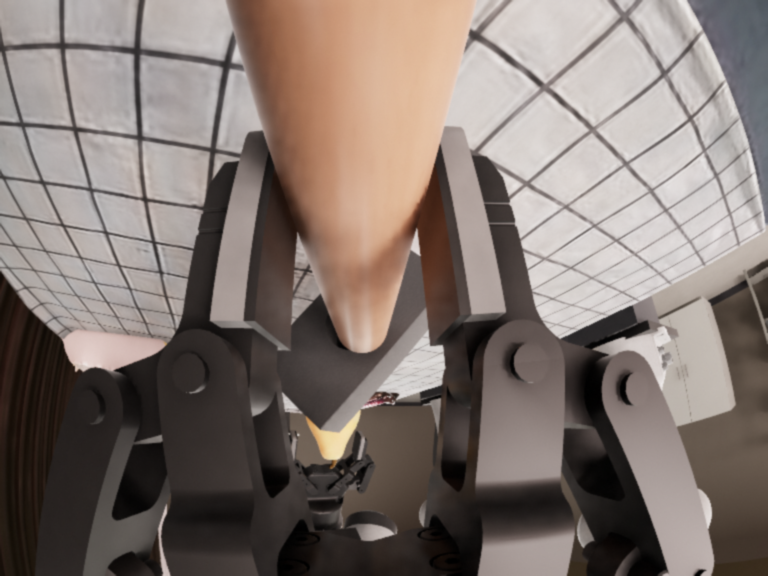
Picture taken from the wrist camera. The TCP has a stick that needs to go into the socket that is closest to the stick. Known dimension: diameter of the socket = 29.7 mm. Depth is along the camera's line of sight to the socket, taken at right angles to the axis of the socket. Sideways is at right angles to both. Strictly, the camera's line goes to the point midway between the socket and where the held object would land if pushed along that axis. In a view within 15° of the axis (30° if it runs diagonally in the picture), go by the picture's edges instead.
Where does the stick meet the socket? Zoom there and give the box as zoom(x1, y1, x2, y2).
zoom(240, 180, 460, 400)
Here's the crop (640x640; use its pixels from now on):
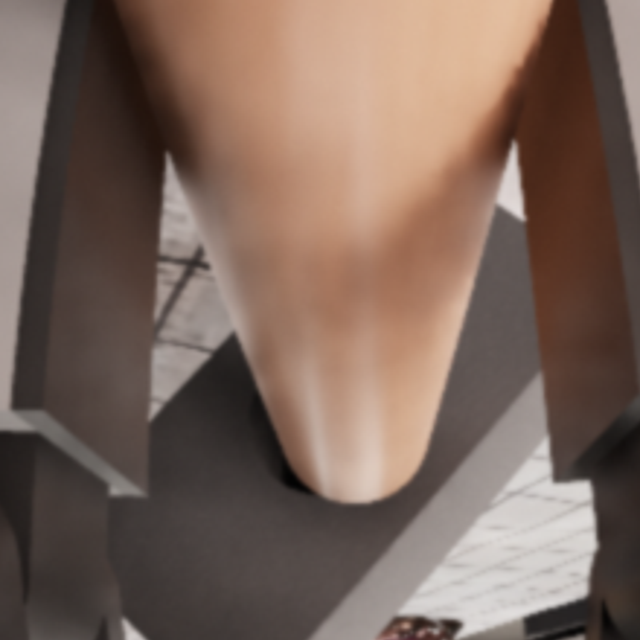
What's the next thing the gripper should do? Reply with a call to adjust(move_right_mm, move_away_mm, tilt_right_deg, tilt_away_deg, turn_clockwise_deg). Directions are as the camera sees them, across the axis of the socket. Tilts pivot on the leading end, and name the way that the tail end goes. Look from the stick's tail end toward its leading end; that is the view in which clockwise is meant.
adjust(-3.0, 6.4, -5, 11, 0)
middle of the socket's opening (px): (327, 416)
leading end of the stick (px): (354, 431)
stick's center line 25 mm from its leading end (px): (353, 396)
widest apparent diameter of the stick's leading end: 147 px
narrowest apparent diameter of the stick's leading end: 142 px
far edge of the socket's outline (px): (292, 353)
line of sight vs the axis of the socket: 23.3 degrees
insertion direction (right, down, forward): [0.12, 0.44, 0.89]
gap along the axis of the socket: 3.0 mm
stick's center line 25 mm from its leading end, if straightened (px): (326, 378)
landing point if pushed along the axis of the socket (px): (357, 437)
